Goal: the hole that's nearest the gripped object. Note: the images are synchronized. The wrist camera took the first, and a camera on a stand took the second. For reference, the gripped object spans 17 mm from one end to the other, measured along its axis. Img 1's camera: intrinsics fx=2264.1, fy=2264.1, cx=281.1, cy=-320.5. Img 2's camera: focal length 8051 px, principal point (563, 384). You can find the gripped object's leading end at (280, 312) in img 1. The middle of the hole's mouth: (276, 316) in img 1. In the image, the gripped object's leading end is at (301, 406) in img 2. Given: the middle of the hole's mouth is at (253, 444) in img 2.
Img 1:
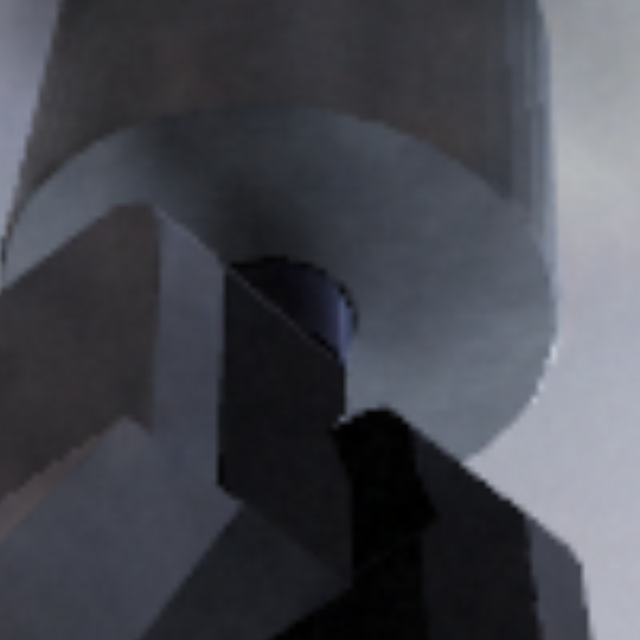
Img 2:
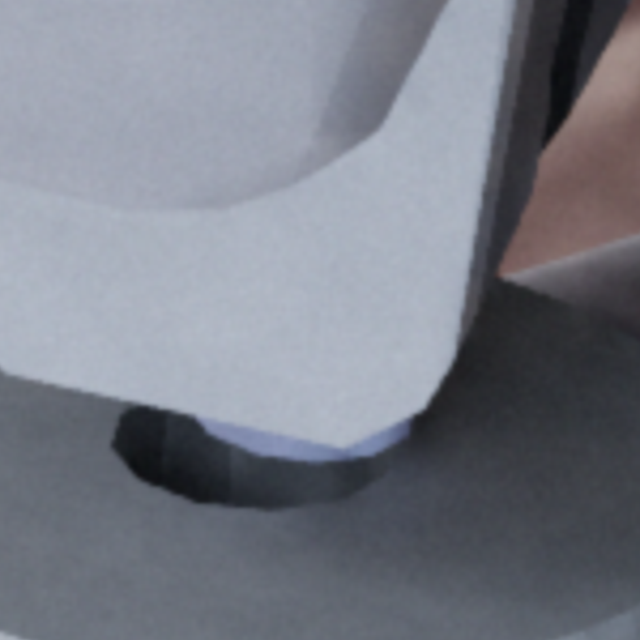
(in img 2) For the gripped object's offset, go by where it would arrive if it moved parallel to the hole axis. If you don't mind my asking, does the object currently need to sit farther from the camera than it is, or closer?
closer
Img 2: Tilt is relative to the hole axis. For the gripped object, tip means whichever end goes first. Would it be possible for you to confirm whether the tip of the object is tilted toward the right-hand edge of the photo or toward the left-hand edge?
It is tilted toward the left-hand edge.
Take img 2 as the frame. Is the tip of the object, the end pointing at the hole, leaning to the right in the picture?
No
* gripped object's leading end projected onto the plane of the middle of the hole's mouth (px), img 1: (282, 296)
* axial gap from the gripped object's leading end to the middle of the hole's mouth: 0.12 cm
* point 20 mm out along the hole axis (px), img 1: (248, 603)
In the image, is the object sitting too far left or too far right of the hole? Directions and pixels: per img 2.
Right
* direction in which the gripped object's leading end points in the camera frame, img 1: [0.04, -0.50, 0.87]
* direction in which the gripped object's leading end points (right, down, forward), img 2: [-0.10, 0.88, 0.46]
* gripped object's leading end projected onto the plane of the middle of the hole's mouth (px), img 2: (299, 437)
